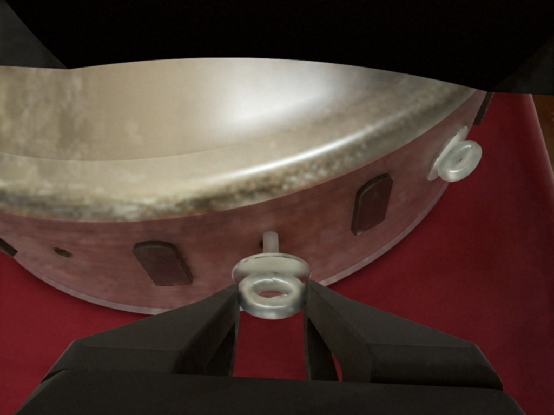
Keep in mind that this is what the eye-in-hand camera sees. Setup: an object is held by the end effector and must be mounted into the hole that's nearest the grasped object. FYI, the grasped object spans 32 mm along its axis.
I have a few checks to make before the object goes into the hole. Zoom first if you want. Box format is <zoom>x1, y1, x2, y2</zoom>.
<zoom>210, 210, 330, 330</zoom>
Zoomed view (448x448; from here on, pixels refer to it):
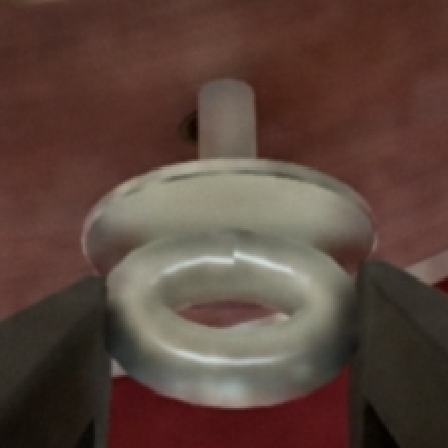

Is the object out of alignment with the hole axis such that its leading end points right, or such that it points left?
right

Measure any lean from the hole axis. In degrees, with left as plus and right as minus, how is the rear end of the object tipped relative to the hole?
+12°

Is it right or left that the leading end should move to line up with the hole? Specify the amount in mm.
left, 1.9 mm

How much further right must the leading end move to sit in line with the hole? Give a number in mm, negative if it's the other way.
-1.9

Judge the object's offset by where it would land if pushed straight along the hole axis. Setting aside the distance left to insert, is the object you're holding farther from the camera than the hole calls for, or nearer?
Nearer

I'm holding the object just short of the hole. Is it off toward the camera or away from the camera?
It's off toward the camera.

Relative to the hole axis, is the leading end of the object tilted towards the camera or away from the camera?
away
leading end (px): x=226, y=94
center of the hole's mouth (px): x=215, y=126
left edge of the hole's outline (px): x=186, y=135
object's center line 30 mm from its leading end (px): x=233, y=386
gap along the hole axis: 1.3 mm
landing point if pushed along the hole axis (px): x=223, y=83
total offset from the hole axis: 8.1 mm
